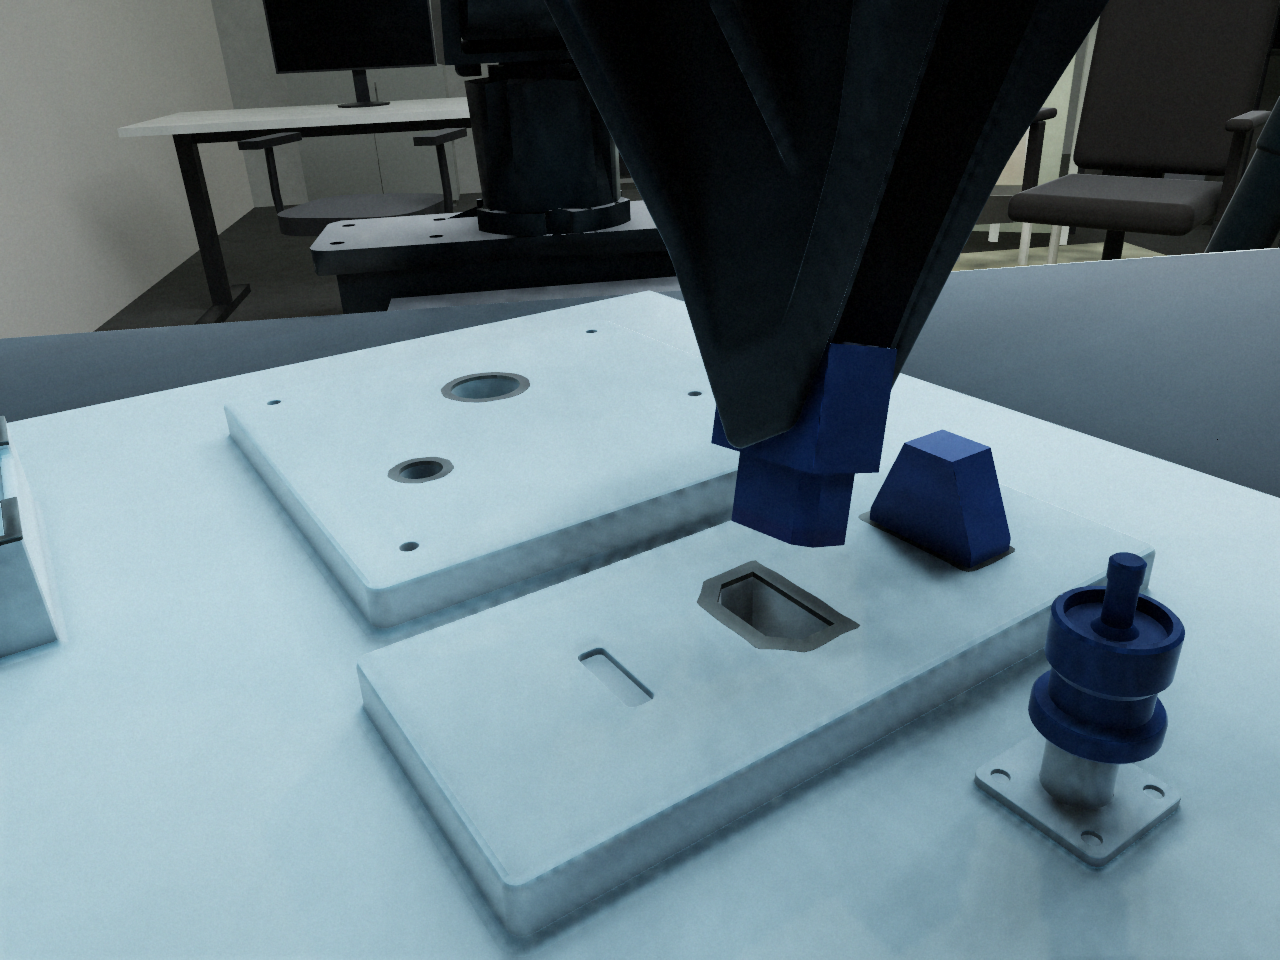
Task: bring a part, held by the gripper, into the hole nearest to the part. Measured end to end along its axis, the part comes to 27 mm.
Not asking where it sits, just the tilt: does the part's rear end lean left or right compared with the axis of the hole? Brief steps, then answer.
Lower end at (781, 531)
10 mm back along its center line: (791, 460)
If it were straight, that would be at (783, 465)
The difference has a component of 8.2 px right
At about 7.44 px/mm, that's 8.2 / 7.44 = 1.1 mm
Its rear end leans asin(1.1 / 10) = 6° that way, so its lower end points left
Answer: Right

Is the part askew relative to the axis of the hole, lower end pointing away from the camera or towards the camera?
Towards

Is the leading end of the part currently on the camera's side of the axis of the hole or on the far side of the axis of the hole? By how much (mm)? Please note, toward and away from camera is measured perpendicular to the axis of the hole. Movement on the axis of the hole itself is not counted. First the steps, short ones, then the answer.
Lower end at (781, 531), hole at (766, 607)
Gap along the axis ≈ 14.6 mm
Pushed straight in, it lands at (779, 619)
Its miss has a component of 11.7 px towards the camera
Scale that way ≈ 3.76 px/mm
Offset = 11.7 / 3.76 = 3.1 mm
Answer: 3.1 mm to the camera's side

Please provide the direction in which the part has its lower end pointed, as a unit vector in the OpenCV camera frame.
[-0.11, 0.98, 0.19]

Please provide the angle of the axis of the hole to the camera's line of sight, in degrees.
57

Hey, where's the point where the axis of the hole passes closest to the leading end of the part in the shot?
(768, 520)
